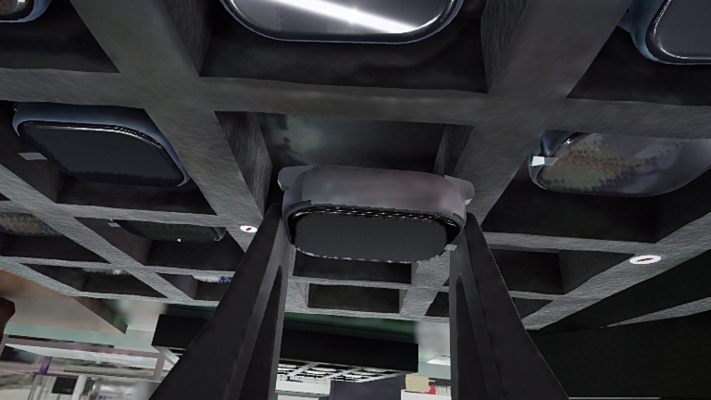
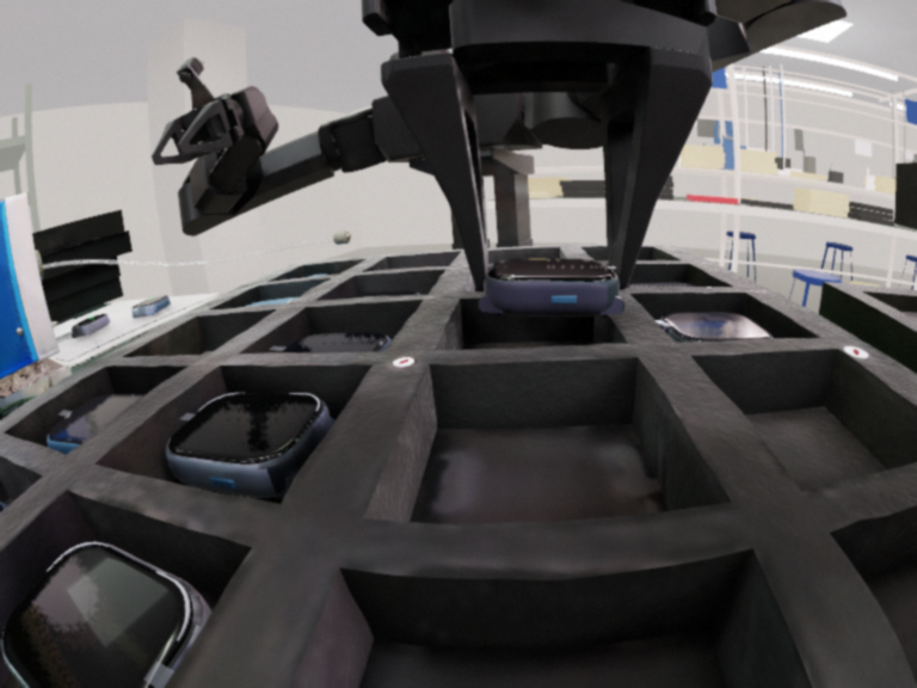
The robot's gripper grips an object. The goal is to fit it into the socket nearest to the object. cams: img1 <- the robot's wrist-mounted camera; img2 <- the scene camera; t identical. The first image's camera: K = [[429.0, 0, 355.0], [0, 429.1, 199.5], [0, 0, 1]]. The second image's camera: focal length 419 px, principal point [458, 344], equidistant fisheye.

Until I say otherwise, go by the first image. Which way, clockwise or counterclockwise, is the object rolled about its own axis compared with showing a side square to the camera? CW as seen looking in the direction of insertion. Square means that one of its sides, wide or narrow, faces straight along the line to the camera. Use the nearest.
Clockwise

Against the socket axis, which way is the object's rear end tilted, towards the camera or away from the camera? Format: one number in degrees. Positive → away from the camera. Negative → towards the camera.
0

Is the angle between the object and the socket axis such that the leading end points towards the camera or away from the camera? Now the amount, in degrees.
0°

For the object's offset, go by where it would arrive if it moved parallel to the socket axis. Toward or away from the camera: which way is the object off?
Toward the camera

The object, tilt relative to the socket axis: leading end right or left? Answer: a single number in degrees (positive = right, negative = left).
-1
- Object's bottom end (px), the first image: [372, 192]
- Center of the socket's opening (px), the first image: [344, 181]
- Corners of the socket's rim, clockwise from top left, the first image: [211, 108], [475, 124], [431, 229], [262, 217]
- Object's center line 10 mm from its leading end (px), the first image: [371, 226]
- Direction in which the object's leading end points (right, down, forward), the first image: [0.05, -0.90, 0.44]
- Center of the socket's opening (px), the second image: [529, 317]
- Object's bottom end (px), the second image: [551, 306]
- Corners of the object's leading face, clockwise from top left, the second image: [501, 294], [599, 295], [611, 321], [492, 319]
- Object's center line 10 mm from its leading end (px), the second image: [551, 278]
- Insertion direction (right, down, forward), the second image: [0.08, 0.93, 0.36]
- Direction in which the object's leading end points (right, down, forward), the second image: [0.06, 0.93, 0.37]
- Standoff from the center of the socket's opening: 4 mm
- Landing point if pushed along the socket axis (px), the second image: [551, 315]
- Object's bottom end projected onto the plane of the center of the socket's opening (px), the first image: [372, 181]
